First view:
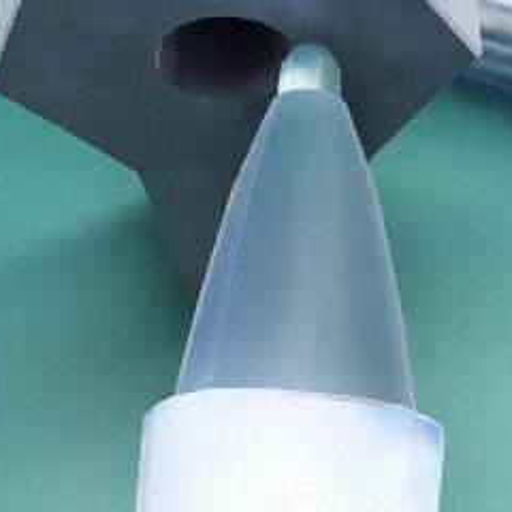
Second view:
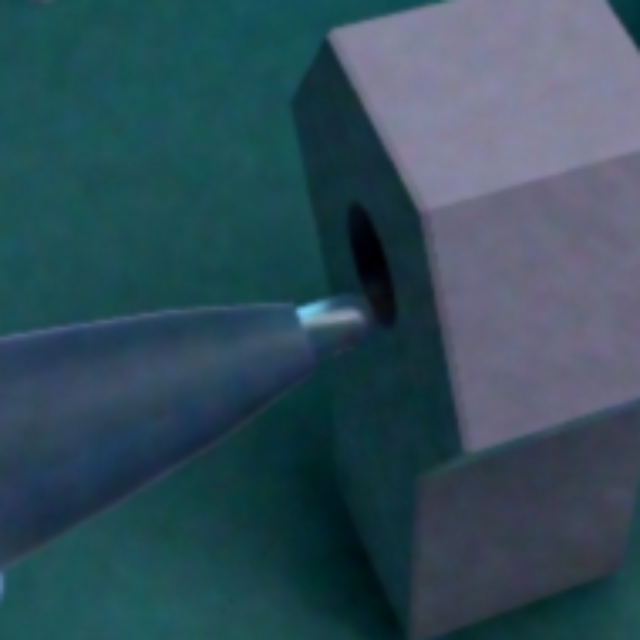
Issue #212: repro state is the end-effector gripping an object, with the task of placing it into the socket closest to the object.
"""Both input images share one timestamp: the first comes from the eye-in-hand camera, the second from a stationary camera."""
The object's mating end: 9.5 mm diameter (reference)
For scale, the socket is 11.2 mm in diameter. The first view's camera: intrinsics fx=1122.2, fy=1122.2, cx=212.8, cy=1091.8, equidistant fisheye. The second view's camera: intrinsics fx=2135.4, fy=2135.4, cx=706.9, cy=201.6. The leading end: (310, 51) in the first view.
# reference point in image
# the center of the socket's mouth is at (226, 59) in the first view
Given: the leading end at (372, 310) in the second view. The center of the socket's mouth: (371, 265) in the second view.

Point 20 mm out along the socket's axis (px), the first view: (219, 244)
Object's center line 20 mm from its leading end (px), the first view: (309, 265)
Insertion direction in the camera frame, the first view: [0.03, -0.98, -0.18]
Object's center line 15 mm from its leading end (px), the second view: (188, 383)
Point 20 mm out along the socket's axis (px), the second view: (129, 336)
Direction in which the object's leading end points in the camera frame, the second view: [0.90, -0.36, 0.24]
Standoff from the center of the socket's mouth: 2.6 mm
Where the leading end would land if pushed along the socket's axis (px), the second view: (402, 301)
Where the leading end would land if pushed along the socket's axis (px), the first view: (310, 30)
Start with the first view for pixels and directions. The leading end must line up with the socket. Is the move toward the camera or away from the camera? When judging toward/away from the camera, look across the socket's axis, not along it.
Away
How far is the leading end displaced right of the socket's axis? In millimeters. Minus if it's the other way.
+6.5
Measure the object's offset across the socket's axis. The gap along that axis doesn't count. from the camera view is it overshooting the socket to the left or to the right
to the right
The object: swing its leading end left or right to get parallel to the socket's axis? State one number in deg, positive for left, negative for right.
0
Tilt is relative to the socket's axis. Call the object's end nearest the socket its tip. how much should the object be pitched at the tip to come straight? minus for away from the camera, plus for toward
-10°
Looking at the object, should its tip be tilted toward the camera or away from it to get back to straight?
away
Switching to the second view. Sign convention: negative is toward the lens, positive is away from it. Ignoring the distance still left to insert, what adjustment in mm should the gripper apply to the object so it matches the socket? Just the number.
6.8
